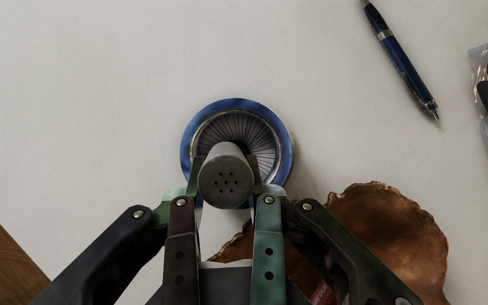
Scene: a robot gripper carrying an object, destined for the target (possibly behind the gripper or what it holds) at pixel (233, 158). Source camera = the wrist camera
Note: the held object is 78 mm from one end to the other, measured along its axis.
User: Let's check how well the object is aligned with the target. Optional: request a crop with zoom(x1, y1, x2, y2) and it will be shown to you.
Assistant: zoom(180, 120, 280, 220)
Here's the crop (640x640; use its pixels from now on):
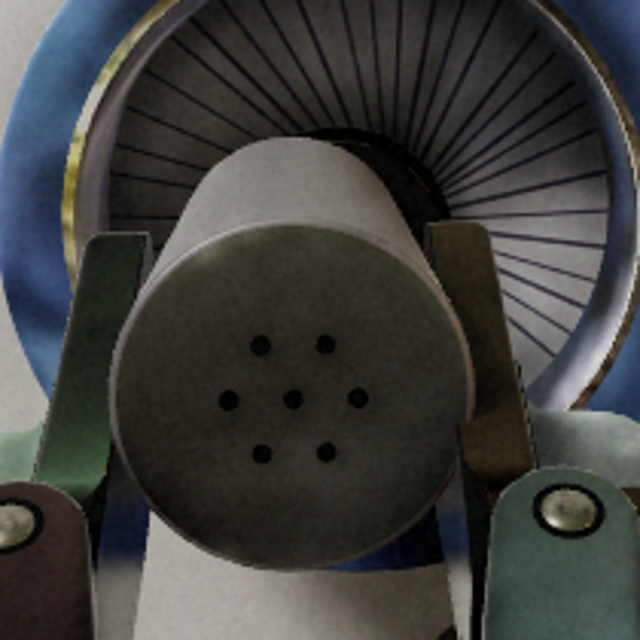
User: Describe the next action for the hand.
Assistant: Swing the object's tail end 3° left and 2° up in the image, pivoting on its leading end. Move the object 6.5 mm right. Then guide it straight on.
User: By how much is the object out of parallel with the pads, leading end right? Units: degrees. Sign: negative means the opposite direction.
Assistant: -1
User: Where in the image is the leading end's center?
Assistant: (292, 248)
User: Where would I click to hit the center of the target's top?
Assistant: (339, 247)
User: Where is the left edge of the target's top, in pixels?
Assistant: (233, 247)
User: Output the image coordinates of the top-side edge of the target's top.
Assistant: (338, 141)
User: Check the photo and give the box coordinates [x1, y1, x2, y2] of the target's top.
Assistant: [235, 144, 441, 348]
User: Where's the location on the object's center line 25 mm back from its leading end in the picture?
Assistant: (292, 282)
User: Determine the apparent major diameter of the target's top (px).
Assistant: 211
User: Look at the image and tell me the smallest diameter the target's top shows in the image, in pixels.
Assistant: 204
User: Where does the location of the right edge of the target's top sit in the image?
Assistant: (444, 246)
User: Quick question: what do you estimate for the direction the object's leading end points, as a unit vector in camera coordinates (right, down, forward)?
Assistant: [-0.08, -0.14, 0.99]
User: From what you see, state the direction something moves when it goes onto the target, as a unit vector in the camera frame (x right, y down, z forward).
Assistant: [-0.03, -0.10, 0.99]
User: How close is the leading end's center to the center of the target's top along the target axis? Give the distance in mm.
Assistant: Unclear when looking along the axis: probably 0 to 8 mm. A side view would settle it.
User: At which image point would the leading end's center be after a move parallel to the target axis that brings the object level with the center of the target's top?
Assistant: (293, 246)
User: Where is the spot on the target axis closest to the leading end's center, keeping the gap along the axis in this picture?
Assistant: (338, 249)
